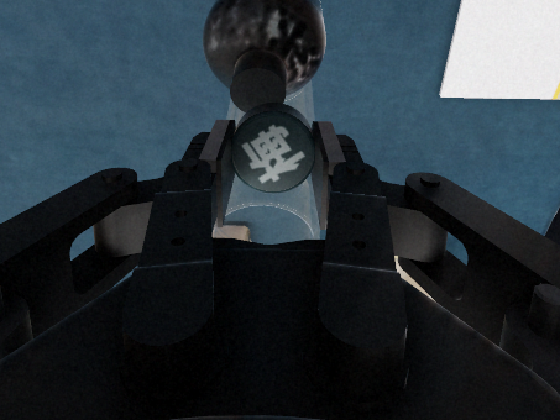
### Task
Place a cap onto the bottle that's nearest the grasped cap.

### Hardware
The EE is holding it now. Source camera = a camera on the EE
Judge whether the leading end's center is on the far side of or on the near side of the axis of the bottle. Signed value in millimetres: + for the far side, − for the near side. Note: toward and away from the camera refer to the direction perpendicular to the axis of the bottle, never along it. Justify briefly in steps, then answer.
Leading end at (273, 140), bottle at (258, 92)
Gap along the axis ≈ 27.5 mm
Pushed straight on, it lands at (275, 100)
Its miss has a component of 6.4 px to the far side
Scale that way ≈ 1.96 px/mm
Offset = 6.4 / 1.96 = 3.3 mm
Answer: +3.3
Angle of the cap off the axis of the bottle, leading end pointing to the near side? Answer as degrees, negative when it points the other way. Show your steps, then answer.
If it were straight, the cap would be seen about 39° from end-on
It's seen about 18° from end-on
Its back end leans 39 - 18 = 21° to the near side, so its leading end points to the far side
Answer: -21
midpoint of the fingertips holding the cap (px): (273, 152)
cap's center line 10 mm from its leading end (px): (273, 149)
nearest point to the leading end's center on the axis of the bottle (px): (253, 132)
